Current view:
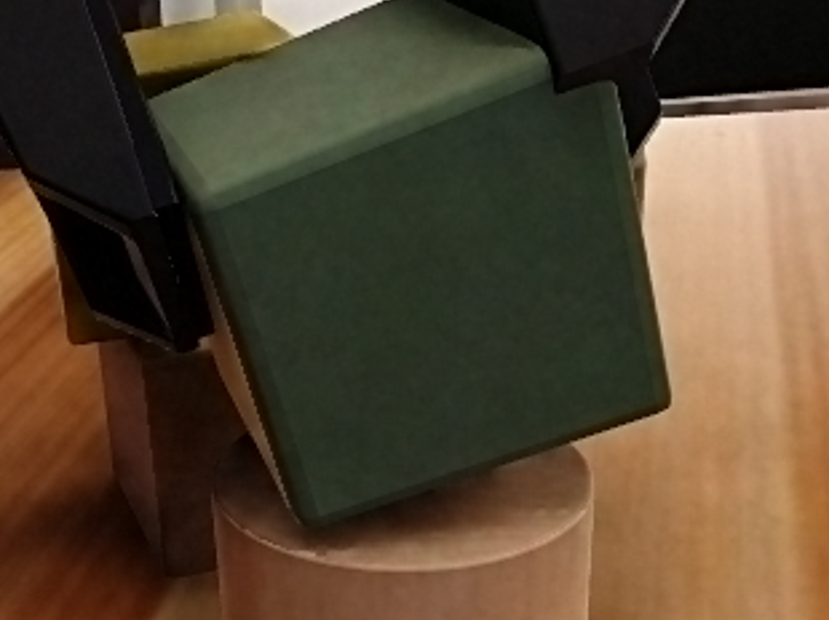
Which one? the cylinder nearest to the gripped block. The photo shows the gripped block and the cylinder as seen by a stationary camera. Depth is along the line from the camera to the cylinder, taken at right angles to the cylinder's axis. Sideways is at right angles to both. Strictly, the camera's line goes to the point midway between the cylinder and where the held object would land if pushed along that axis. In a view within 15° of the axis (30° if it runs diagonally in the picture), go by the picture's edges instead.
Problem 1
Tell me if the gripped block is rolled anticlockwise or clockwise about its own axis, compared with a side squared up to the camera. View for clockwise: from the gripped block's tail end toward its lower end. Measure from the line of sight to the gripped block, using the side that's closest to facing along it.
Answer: anticlockwise
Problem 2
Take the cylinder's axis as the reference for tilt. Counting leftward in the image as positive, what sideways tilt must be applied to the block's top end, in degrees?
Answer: -12°
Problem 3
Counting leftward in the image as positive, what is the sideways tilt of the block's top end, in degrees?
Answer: 12°
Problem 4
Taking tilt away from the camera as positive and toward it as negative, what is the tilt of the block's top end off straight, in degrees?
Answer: -5°
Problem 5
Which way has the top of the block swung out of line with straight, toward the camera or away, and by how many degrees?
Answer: Toward the camera, 5°
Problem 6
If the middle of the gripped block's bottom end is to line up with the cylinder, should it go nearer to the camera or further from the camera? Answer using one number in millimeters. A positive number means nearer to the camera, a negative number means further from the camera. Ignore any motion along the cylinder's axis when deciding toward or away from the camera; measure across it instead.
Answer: 4
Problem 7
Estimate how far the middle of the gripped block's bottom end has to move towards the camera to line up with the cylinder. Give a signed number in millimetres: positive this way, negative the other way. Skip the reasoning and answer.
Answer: 4
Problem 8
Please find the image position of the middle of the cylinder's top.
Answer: (391, 470)
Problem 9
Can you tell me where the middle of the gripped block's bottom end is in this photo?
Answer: (415, 390)
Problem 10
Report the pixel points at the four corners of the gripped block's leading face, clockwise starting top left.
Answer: (218, 376), (509, 271), (685, 410), (301, 535)
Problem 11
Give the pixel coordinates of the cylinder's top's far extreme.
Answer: (391, 394)
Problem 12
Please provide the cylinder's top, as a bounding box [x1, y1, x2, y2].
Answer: [210, 394, 595, 566]
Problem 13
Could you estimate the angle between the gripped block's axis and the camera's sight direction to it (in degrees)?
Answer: 60°
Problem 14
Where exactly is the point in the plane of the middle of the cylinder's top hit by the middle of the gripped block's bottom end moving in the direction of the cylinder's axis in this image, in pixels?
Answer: (416, 448)
